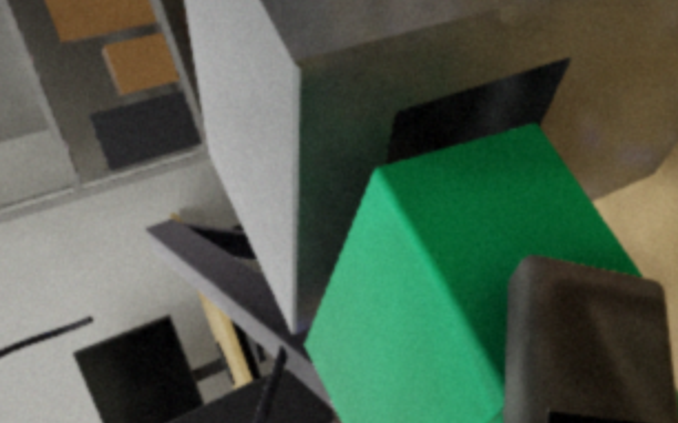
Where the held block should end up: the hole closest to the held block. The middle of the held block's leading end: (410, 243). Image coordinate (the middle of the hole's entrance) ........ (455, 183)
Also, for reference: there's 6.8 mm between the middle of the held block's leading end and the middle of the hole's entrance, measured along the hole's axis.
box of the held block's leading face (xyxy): [302, 121, 539, 346]
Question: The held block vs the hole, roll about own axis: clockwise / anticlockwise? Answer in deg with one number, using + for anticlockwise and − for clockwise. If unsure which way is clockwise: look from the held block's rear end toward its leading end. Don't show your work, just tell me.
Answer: -9
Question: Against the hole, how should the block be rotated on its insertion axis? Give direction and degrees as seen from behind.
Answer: Anticlockwise 9°
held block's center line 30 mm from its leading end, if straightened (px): (489, 387)
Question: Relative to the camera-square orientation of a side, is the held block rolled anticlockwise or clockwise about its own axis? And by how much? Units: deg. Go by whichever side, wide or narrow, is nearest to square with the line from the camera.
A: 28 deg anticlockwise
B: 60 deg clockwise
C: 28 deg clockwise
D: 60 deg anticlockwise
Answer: C
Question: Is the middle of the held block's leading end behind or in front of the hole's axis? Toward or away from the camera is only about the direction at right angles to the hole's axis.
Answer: in front
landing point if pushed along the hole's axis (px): (394, 213)
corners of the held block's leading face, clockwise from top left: (373, 167), (539, 121), (433, 291), (302, 346)
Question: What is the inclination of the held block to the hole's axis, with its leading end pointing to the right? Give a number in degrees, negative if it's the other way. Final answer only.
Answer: -1
